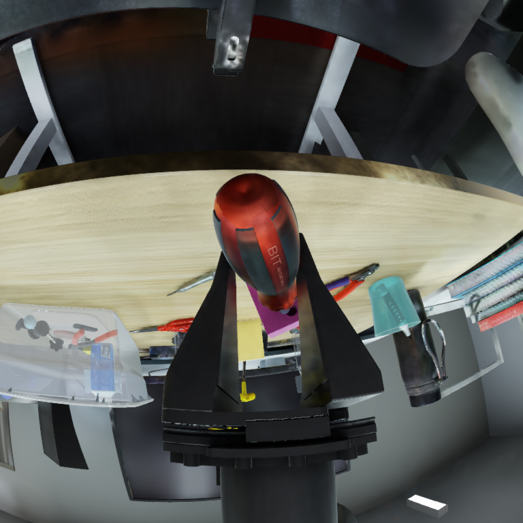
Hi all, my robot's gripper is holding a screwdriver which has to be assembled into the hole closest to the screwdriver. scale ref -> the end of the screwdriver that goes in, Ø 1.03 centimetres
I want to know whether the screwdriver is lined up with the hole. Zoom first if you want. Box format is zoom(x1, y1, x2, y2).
zoom(240, 260, 340, 360)
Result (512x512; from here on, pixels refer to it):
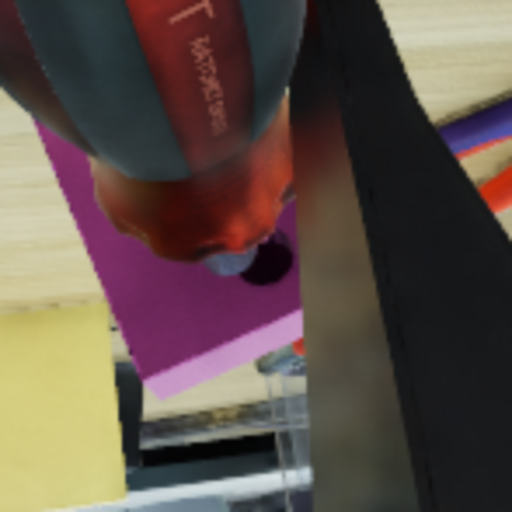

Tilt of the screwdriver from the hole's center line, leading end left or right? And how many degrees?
Left, 1°

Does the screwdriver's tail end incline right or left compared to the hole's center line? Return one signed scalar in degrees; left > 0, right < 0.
-1

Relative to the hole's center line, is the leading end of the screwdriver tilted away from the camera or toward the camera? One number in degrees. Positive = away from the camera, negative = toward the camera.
+3

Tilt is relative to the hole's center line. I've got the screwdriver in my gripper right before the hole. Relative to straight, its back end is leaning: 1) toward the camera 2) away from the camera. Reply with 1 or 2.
1

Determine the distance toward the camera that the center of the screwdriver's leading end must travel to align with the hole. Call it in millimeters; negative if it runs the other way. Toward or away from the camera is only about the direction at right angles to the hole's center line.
0

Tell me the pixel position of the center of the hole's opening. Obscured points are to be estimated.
(262, 255)

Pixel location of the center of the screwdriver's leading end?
(227, 246)

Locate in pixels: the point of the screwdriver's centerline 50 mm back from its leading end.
(199, 163)

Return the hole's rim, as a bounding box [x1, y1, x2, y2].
[231, 225, 293, 285]

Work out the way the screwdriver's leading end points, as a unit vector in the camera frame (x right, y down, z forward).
[0.15, 0.39, 0.91]

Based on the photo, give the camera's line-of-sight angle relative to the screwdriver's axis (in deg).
14°

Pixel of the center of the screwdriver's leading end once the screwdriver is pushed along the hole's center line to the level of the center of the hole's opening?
(236, 267)
